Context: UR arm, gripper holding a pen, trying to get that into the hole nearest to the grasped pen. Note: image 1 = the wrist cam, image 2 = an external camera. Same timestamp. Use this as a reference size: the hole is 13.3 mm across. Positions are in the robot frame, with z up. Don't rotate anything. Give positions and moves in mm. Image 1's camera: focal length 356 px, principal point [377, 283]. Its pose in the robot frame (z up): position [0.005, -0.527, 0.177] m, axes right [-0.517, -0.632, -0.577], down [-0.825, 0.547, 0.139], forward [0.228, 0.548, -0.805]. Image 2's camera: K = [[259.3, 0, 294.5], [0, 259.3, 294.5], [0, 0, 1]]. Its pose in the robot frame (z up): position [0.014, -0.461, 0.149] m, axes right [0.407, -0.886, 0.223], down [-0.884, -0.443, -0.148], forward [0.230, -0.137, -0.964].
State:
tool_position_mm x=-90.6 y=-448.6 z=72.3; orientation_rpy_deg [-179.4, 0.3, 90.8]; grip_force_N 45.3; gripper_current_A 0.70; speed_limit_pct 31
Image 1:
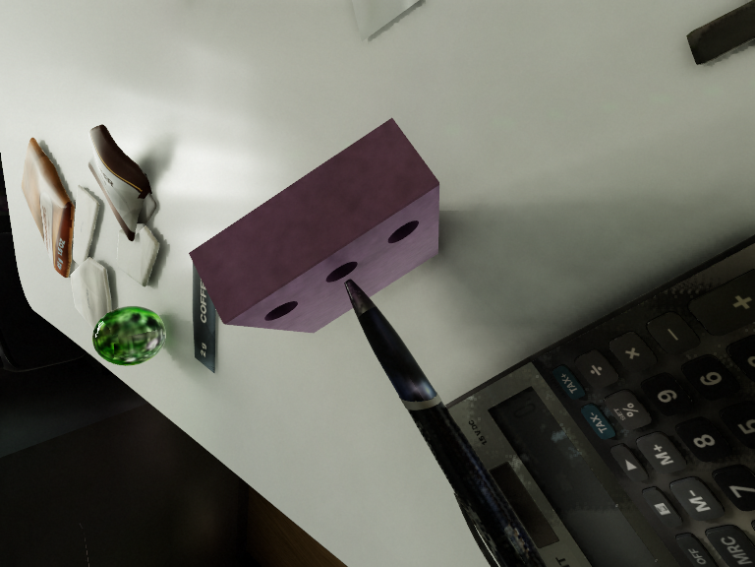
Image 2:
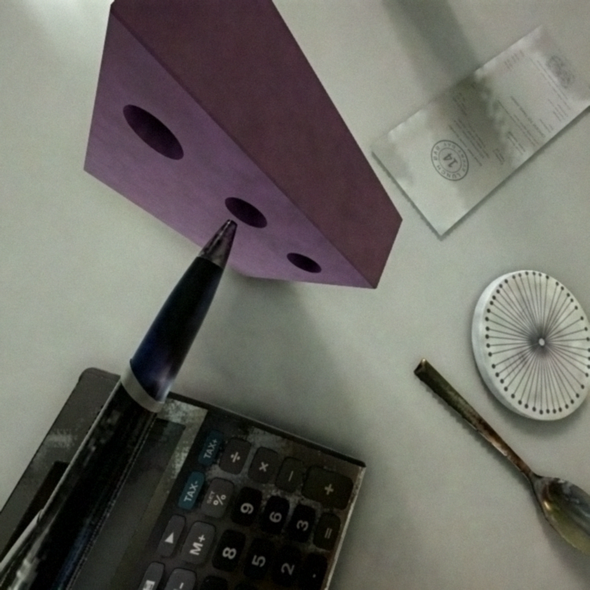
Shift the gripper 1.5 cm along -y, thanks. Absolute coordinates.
x=-90.6 y=-463.6 z=72.3
